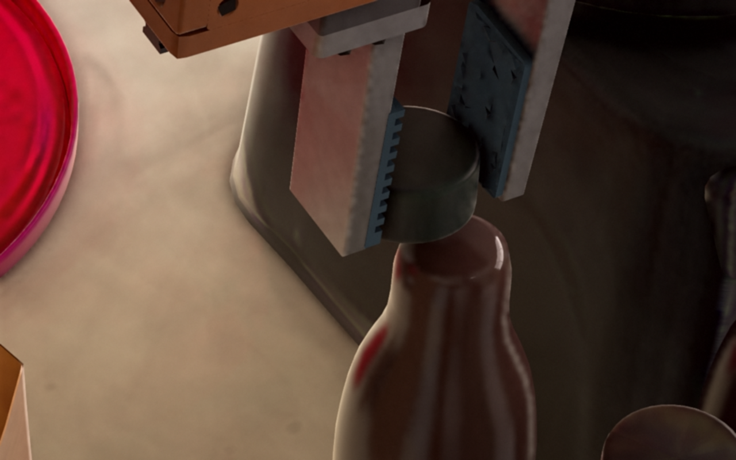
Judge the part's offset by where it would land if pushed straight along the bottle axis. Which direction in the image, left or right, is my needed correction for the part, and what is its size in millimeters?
Right, 12.0 mm
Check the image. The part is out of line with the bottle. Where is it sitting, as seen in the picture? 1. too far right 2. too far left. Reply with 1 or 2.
2
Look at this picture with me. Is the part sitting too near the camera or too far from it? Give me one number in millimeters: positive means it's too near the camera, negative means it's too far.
+1.0 mm
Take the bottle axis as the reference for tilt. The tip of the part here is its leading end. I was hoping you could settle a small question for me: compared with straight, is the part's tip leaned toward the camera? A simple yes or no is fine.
Yes
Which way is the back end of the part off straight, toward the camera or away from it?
Away from the camera, by 5°.
